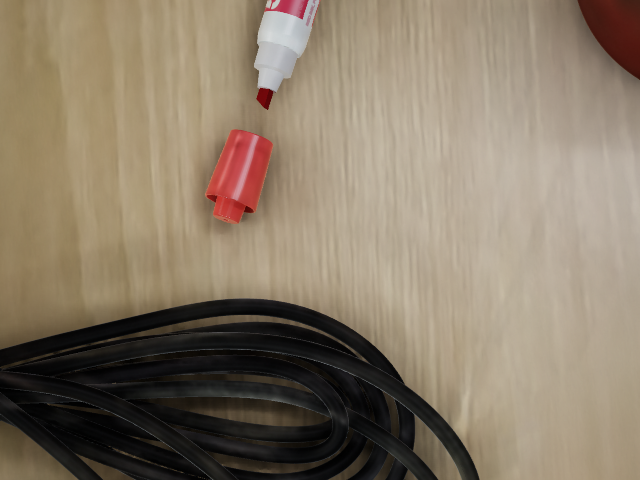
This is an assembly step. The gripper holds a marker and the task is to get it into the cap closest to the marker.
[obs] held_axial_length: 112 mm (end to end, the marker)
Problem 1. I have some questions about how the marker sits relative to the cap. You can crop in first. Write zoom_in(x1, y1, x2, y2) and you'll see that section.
zoom_in(170, 0, 350, 180)
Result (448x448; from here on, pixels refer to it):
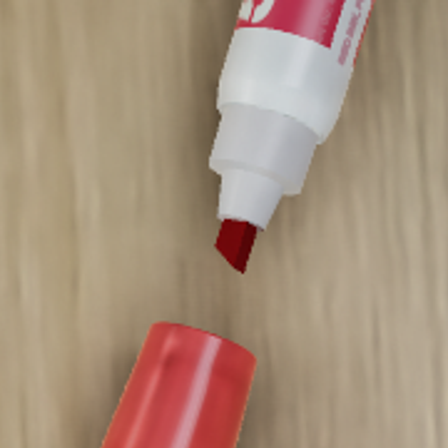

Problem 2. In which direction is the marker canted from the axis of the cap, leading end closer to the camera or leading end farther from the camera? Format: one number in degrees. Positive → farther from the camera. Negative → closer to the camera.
-1

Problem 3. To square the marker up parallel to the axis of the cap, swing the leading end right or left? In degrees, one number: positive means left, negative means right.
1

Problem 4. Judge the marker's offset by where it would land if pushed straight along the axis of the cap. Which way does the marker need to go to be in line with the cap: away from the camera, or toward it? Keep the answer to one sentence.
It needs to go away from the camera.
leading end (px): (231, 270)
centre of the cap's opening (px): (204, 342)
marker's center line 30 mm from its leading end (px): (296, 58)
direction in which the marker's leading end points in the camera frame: [-0.28, 0.95, -0.14]
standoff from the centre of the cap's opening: 8.8 mm
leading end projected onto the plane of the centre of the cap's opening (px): (210, 332)
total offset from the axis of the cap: 8.0 mm
